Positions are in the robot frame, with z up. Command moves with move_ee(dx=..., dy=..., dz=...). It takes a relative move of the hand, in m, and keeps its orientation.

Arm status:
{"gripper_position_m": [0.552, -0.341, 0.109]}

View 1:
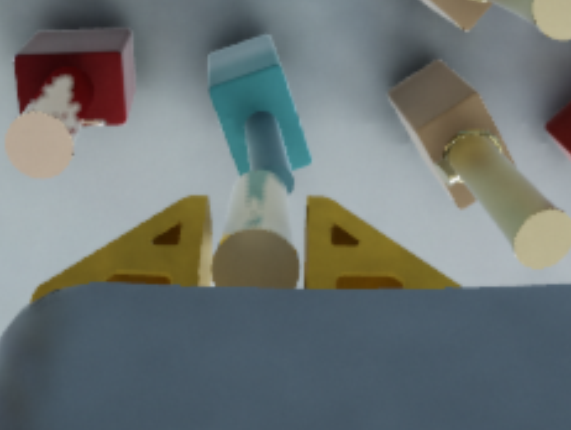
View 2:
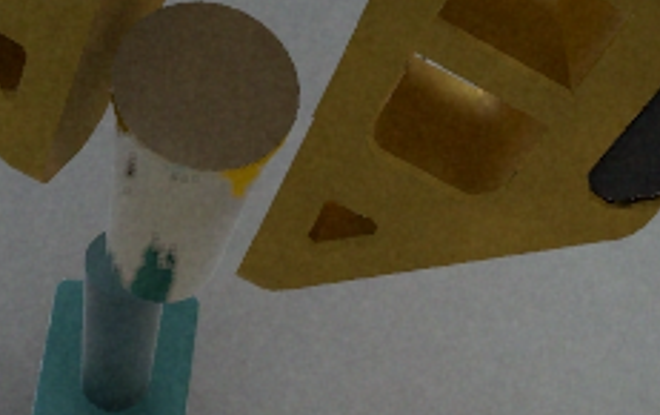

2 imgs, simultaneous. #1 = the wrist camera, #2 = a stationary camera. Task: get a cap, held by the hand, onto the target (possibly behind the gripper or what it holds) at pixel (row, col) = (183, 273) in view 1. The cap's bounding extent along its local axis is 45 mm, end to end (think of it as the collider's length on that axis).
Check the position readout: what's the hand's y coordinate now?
-0.341
